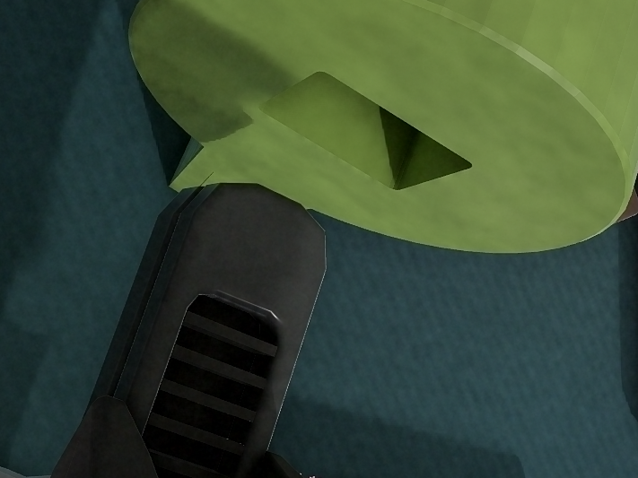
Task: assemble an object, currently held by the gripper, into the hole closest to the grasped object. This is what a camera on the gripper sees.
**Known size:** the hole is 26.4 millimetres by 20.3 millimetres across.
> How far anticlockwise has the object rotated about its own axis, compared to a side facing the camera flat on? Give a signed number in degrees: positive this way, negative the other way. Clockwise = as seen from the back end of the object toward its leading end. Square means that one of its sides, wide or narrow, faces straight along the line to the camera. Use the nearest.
-24.5
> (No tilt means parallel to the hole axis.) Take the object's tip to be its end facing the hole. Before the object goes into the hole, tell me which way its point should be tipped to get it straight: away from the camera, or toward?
Away
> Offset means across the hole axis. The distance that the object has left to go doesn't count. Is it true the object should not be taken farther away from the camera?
Yes
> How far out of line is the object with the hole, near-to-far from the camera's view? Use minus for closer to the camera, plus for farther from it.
+2.0 mm
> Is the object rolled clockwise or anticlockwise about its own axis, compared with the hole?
Clockwise
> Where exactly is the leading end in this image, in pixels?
(256, 195)
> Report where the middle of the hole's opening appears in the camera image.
(361, 135)
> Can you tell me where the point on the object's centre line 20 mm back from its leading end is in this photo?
(209, 330)
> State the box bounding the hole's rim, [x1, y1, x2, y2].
[255, 69, 476, 191]
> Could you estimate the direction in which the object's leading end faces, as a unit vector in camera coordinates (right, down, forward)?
[0.33, -0.92, 0.23]
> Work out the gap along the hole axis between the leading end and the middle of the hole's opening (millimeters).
13.8
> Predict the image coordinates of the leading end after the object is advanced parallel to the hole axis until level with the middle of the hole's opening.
(291, 113)
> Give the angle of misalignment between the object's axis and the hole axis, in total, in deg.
7.5
